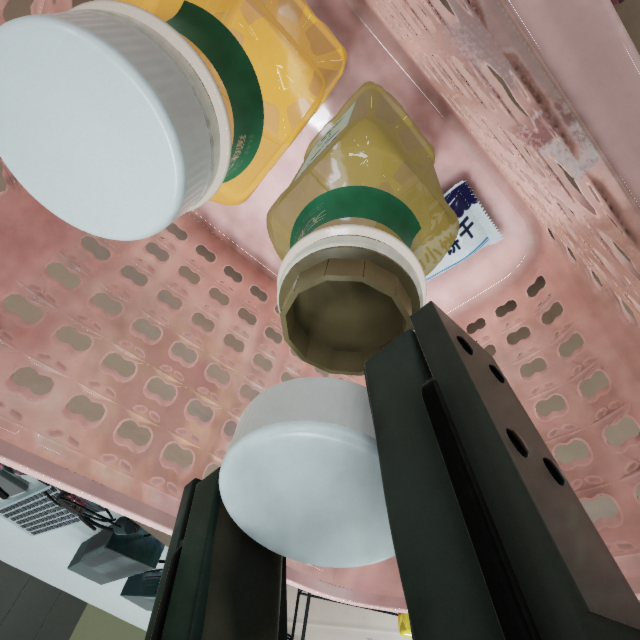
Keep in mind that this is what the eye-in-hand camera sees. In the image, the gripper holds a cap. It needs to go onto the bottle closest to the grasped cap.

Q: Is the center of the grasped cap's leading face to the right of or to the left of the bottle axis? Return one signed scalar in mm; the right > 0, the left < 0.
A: -0.2
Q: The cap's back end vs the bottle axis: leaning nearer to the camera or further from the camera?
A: nearer
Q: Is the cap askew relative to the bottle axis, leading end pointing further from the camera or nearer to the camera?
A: further
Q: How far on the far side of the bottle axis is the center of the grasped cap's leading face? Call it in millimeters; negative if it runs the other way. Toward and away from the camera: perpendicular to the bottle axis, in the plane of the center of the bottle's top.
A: 9.5
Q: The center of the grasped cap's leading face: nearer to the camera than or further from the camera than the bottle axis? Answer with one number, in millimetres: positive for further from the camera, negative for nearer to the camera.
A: 9.5
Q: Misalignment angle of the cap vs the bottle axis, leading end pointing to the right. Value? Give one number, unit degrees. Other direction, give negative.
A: 1.4
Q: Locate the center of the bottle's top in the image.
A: (344, 331)
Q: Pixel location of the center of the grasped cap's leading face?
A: (327, 452)
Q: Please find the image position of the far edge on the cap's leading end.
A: (318, 511)
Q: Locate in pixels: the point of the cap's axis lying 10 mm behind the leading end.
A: (320, 494)
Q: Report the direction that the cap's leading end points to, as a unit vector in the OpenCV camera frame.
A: [0.15, -0.45, 0.88]
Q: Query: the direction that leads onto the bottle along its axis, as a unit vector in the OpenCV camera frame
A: [0.14, -0.63, 0.76]
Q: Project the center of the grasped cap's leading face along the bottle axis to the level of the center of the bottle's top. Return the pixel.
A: (340, 357)
